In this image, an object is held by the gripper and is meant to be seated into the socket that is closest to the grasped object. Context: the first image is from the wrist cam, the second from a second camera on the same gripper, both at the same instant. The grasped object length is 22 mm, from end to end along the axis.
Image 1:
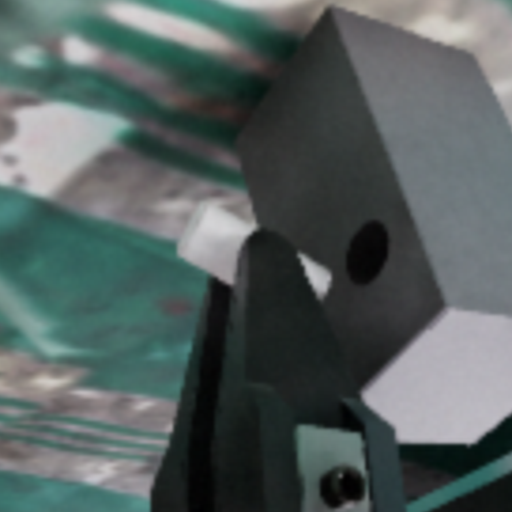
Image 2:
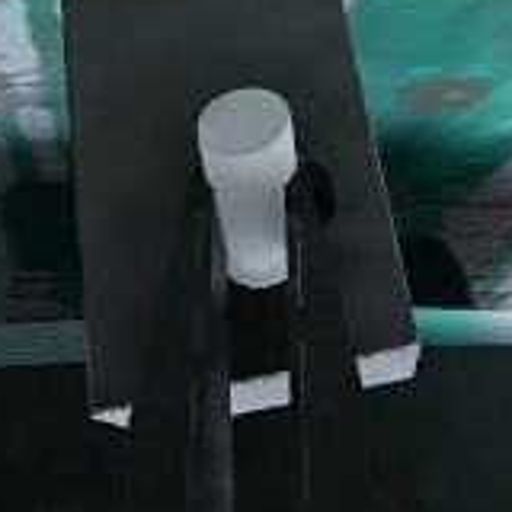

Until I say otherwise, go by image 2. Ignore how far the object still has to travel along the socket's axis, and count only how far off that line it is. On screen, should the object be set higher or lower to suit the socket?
higher
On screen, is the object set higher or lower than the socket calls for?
lower
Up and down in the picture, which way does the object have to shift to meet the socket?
Up
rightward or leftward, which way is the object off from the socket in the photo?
leftward
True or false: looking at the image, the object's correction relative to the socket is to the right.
True
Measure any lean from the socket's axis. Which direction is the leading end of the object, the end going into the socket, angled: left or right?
right
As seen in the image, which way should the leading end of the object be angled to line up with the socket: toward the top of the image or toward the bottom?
top
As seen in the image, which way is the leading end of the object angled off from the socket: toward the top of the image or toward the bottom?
bottom
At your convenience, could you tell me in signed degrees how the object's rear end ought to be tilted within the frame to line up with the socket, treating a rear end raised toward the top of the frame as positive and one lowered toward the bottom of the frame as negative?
-24°
